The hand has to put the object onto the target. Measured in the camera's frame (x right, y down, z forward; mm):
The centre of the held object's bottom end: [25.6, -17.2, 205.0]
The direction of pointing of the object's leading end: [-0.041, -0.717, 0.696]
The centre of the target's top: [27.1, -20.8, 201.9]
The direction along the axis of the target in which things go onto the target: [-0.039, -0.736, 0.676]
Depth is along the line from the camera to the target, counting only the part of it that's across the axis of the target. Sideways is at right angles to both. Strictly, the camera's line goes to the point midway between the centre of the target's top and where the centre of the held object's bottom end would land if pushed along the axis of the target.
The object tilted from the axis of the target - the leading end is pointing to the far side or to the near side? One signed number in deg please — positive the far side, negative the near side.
+1

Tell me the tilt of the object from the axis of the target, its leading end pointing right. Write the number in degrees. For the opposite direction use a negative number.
0

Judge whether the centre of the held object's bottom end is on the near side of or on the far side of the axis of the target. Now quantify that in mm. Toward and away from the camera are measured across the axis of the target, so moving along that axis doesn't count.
4.2 mm to the far side

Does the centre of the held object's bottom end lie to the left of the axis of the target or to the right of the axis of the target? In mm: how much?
2.5 mm left
